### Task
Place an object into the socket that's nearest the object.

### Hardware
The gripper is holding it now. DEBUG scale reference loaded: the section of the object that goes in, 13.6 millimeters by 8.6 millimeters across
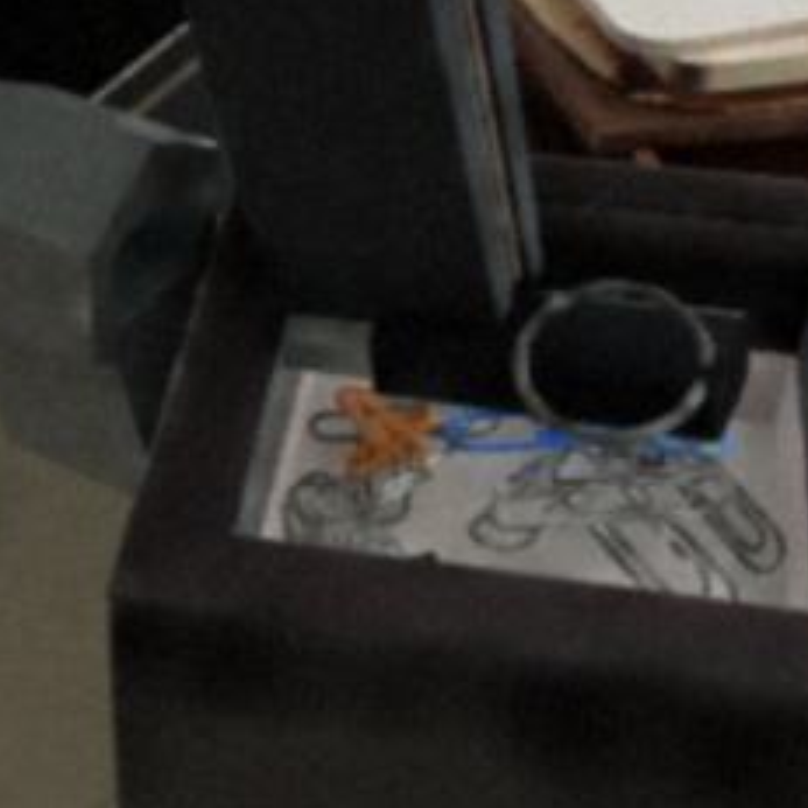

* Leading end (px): [300, 322]
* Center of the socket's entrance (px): [157, 254]
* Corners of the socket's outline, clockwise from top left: [113, 248], [198, 174], [198, 260], [116, 335]
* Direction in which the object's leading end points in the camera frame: [-0.87, -0.13, 0.47]
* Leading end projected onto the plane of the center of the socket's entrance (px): [168, 272]

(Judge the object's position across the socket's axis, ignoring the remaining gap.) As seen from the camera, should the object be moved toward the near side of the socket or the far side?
near

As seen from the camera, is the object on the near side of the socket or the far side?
far

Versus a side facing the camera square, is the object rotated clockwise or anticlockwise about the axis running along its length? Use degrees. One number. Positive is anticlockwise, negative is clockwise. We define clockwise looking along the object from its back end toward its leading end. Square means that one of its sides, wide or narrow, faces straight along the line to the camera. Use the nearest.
35.7

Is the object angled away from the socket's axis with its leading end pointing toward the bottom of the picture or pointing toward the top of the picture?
Down
